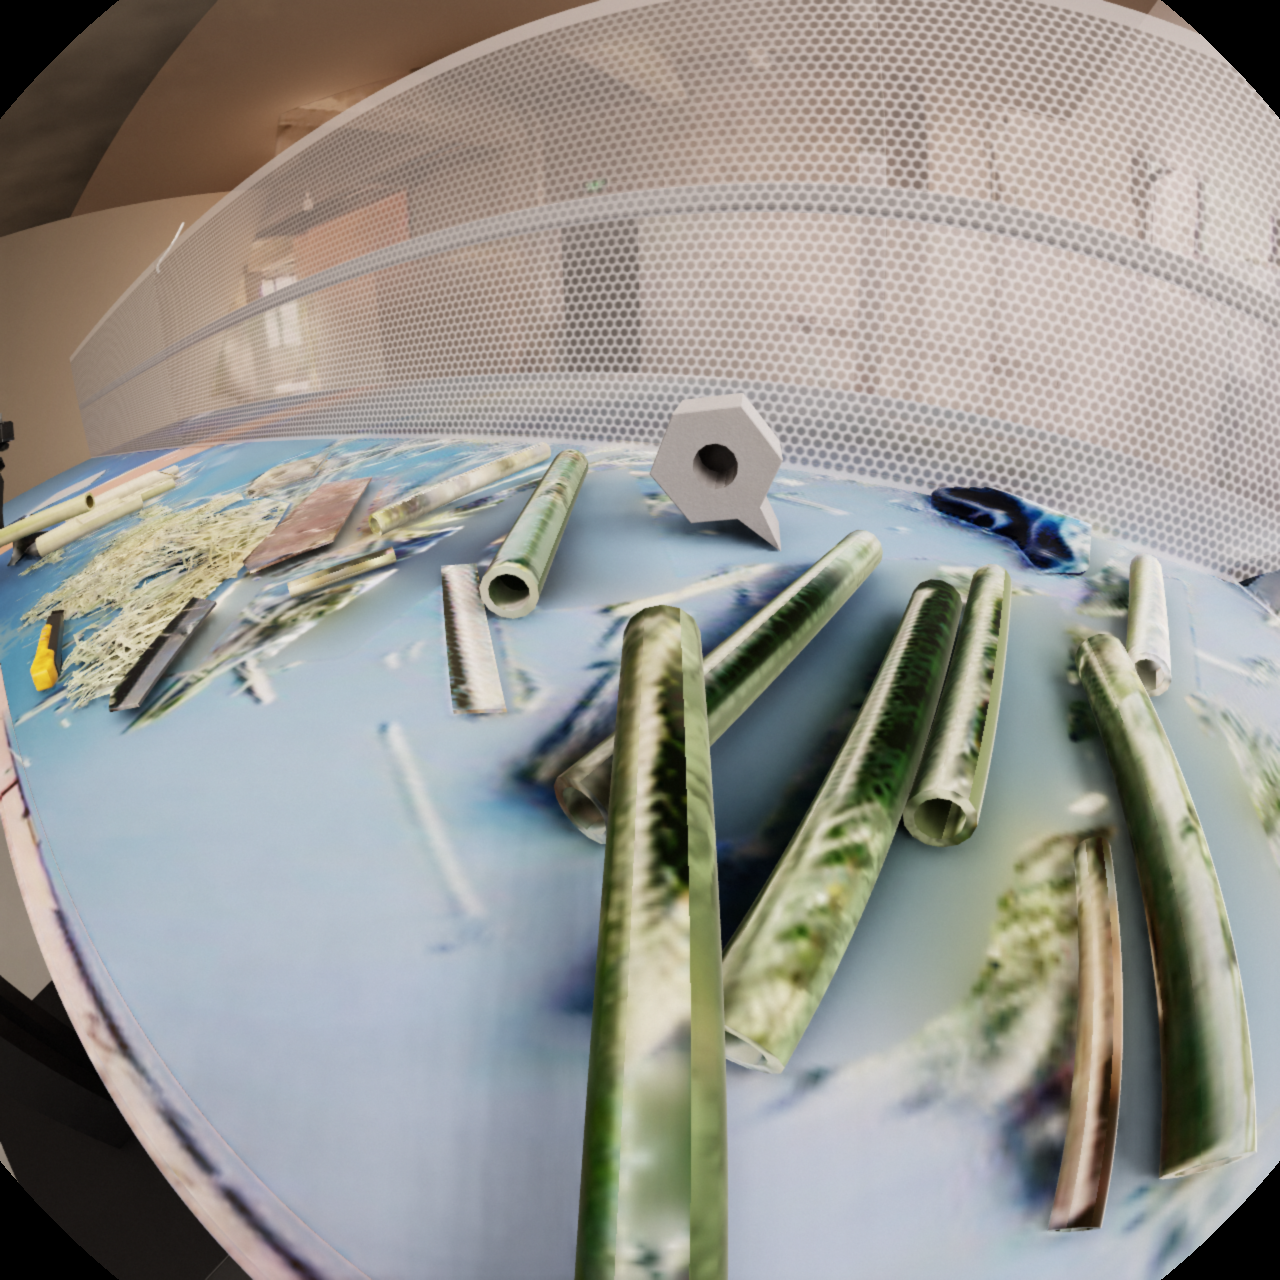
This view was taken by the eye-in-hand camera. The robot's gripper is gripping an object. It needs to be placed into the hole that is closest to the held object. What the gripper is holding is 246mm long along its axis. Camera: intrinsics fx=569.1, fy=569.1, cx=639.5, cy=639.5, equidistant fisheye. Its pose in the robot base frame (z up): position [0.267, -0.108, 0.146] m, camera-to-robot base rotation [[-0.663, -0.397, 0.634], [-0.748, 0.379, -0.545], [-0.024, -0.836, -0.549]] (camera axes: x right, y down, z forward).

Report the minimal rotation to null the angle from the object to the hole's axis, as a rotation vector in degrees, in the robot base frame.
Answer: [4, 3, -9]

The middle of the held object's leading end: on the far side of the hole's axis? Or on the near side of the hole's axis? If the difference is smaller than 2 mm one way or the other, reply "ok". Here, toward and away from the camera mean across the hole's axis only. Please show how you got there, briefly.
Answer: Leading end at (661, 638), hole at (715, 466)
Gap along the axis ≈ 179.8 mm
Pushed straight in, it lands at (707, 474)
Its miss has a component of 9.4 px to the far side
Scale that way ≈ 1.59 px/mm
Offset = 9.4 / 1.59 = 5.9 mm
Final answer: far side

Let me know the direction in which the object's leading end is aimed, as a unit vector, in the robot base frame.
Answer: [0.72, -0.68, 0.08]

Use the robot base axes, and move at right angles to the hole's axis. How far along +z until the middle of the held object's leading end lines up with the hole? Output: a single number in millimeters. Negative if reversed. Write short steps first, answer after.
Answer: Move right ≈ 3.4 mm, along [-0.77, -0.60, -0.21]
Move to the far side ≈ -5.9 mm, along [0.17, 0.13, -0.98]
z: 3.4 × -0.21 + -5.9 × -0.98 = 5.1 mm
Final answer: 5.1

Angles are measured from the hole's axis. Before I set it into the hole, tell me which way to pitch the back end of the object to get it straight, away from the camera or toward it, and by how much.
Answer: Toward the camera by 3°

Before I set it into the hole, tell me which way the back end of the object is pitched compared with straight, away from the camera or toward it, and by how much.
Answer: Away from the camera by 3°

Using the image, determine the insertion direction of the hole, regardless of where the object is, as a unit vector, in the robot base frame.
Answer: [0.61, -0.79, 0.00]

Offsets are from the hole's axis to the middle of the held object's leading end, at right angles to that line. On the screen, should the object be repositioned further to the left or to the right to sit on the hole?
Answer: It should be repositioned further to the right.

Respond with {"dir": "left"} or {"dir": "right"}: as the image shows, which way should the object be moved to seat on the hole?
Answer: {"dir": "right"}

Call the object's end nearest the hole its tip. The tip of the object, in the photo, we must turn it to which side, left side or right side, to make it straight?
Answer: right

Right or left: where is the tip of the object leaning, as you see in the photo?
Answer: left
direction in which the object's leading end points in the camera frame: [0.03, -0.62, 0.79]
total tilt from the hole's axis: 10°
